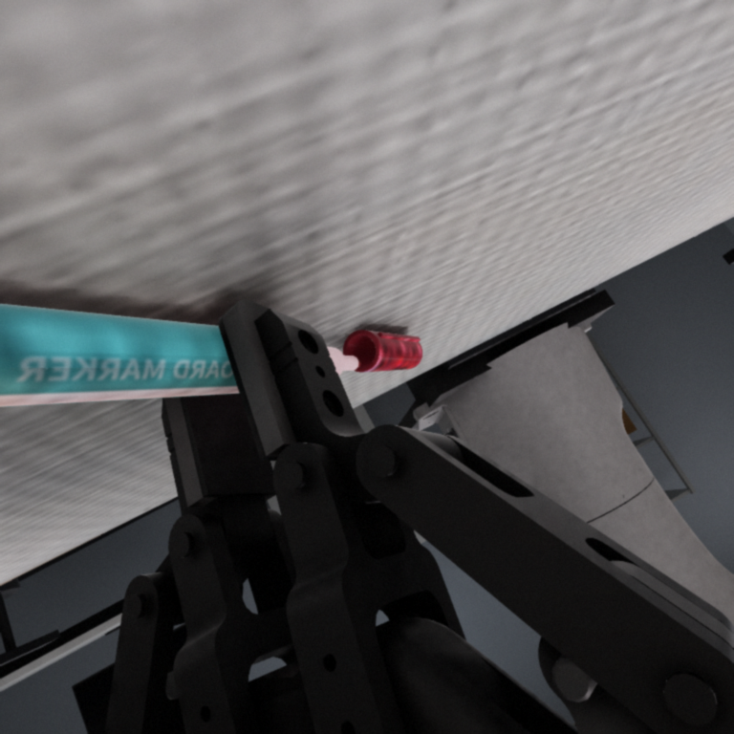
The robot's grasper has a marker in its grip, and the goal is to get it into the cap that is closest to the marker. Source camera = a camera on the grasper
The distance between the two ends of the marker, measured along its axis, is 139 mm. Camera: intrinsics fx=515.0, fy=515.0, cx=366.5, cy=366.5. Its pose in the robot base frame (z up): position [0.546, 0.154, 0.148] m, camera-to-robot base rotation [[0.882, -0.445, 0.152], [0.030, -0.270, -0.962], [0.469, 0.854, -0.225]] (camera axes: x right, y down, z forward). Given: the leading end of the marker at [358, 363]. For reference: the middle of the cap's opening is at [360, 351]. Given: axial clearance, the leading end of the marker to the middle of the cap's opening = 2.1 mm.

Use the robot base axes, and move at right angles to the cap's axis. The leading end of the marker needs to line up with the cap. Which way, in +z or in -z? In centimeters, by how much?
0.39 cm -z
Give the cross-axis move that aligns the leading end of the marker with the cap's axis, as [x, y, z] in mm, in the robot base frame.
[1.8, 1.2, -3.9]
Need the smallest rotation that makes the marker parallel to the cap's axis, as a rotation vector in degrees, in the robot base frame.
[1, 0, 0]
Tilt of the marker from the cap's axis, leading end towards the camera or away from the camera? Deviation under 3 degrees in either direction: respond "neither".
neither
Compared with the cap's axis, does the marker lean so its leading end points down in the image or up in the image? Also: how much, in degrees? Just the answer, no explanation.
1 degree down
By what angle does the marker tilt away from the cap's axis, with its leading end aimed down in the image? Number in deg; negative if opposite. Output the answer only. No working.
1
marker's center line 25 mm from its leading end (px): [321, 362]
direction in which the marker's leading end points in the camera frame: [0.45, 0.00, 0.89]
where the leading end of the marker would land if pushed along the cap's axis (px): [361, 363]
